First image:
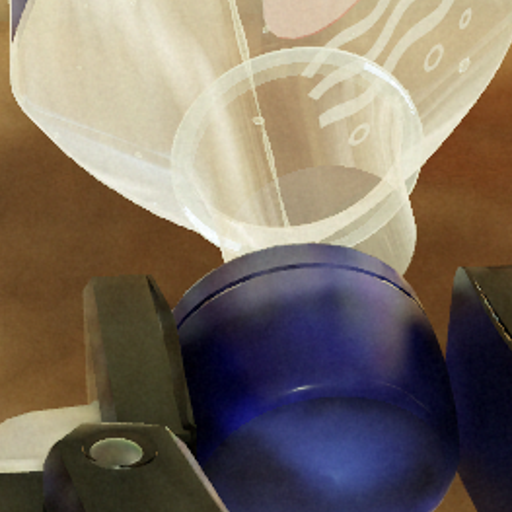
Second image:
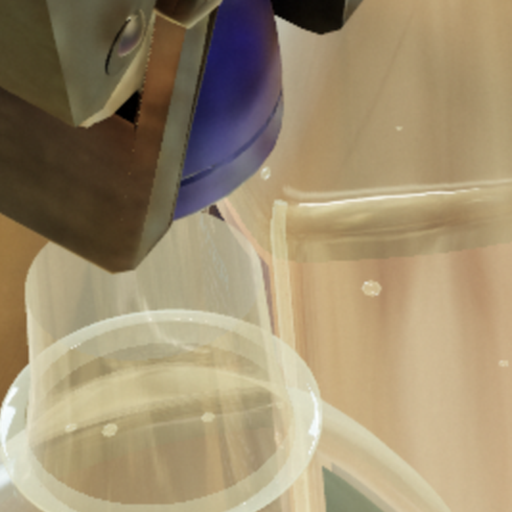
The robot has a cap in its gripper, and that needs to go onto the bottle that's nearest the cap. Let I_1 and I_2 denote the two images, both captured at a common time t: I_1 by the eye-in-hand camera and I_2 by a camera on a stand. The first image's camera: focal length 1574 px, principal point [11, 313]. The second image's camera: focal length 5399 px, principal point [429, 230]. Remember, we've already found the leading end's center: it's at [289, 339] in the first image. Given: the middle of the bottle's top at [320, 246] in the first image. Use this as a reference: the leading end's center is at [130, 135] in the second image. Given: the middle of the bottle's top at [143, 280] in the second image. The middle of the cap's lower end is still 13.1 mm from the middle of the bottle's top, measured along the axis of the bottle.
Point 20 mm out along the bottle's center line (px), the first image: [349, 355]
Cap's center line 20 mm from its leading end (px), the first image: [319, 470]
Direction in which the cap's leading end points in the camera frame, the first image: [-0.02, -0.67, 0.74]
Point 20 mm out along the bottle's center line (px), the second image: [125, 121]
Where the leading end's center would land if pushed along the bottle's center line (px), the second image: [141, 239]
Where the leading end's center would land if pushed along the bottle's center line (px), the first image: [273, 269]
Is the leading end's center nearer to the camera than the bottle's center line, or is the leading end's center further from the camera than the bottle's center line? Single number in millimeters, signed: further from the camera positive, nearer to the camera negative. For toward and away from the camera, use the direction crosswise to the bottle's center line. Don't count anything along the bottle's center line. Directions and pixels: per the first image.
1.8
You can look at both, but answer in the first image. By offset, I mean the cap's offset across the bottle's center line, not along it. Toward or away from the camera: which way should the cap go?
Toward the camera
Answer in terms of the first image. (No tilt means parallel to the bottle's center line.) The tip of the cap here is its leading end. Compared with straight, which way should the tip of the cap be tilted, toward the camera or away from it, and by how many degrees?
Away from the camera, 4°
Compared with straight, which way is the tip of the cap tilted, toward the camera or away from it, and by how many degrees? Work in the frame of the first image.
Toward the camera, 4°
